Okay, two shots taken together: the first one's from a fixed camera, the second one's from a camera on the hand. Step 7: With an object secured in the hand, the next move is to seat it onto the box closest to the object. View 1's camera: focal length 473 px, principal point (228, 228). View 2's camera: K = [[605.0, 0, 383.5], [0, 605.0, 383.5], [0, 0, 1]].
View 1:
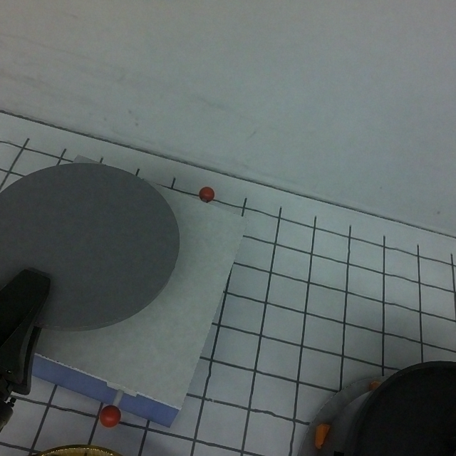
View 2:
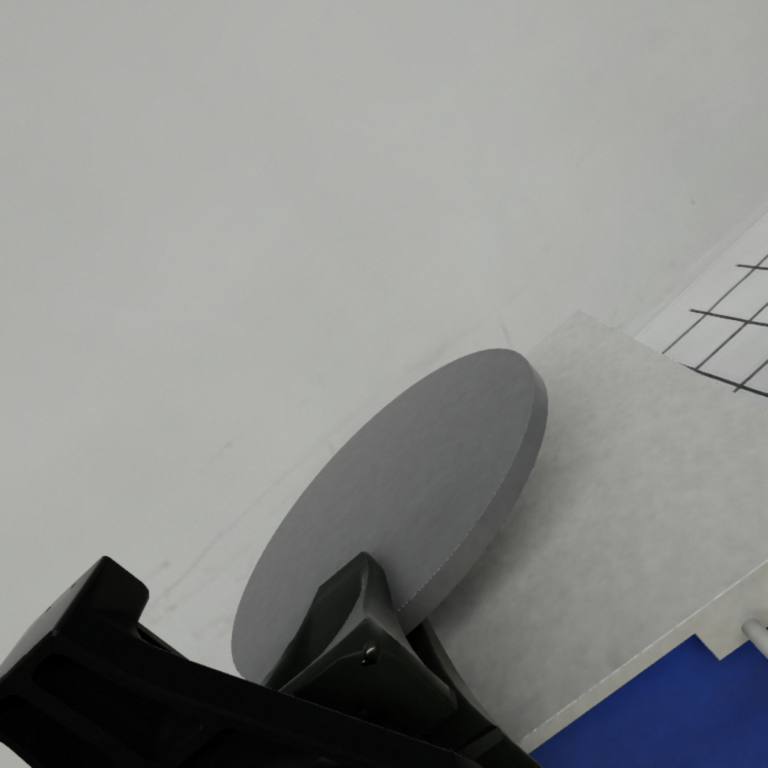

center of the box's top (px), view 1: (123, 265)
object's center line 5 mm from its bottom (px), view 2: (375, 495)
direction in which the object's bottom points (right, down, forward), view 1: [-0.18, 0.57, 0.80]
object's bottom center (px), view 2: (384, 504)
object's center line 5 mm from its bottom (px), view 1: (81, 237)
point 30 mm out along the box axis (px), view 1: (123, 249)
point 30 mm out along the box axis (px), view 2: (452, 456)
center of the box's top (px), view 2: (499, 503)

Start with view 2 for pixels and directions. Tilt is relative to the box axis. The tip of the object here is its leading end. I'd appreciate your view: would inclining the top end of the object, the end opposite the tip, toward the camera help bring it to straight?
Yes

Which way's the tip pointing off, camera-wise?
Toward the camera.
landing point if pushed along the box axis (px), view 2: (448, 563)
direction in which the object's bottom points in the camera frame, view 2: [0.69, 0.68, 0.24]
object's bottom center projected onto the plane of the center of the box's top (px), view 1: (85, 262)
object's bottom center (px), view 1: (82, 240)
